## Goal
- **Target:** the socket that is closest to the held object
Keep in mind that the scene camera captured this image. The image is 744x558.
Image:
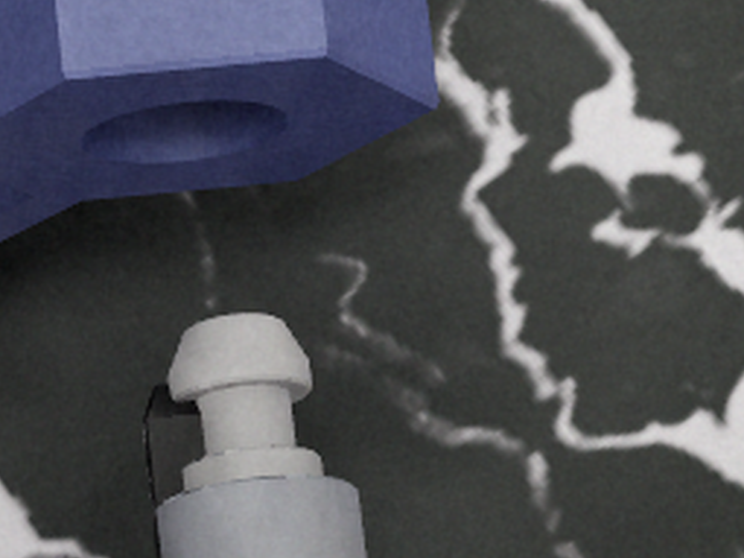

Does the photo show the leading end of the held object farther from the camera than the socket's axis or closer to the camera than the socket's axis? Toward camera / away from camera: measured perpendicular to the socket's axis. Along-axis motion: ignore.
closer
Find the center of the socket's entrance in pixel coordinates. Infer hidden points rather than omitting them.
x=185, y=132
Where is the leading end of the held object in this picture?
x=233, y=326
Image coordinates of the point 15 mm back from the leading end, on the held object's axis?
x=255, y=514
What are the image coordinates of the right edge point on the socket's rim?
x=289, y=120
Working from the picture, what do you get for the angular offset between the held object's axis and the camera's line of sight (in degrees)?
75°
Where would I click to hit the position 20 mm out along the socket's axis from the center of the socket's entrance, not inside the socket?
x=212, y=376
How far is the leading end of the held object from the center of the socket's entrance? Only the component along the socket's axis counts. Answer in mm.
17.9 mm
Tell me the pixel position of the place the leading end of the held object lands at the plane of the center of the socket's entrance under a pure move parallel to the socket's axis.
x=208, y=105
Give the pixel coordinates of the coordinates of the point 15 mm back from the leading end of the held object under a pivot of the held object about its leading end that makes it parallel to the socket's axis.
x=254, y=515
